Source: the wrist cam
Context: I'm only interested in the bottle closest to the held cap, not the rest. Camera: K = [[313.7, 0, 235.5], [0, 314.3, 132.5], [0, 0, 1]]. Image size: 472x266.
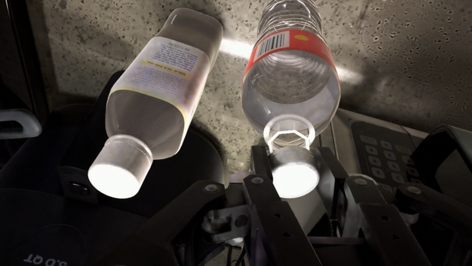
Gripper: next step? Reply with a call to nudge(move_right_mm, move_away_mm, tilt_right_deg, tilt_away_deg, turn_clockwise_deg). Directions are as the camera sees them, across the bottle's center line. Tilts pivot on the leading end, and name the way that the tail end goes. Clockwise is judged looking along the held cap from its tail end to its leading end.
nudge(-0.2, -4.2, -8, 0, 0)
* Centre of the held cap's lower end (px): (289, 165)
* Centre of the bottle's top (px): (288, 146)
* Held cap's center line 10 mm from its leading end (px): (292, 179)
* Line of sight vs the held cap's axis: 46°
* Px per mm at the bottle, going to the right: 1.9
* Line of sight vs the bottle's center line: 42°
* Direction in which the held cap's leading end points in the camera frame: [-0.01, -0.63, 0.78]
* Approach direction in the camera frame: [0.13, -0.63, 0.76]
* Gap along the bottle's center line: 10 mm
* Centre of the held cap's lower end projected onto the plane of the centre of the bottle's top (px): (289, 151)
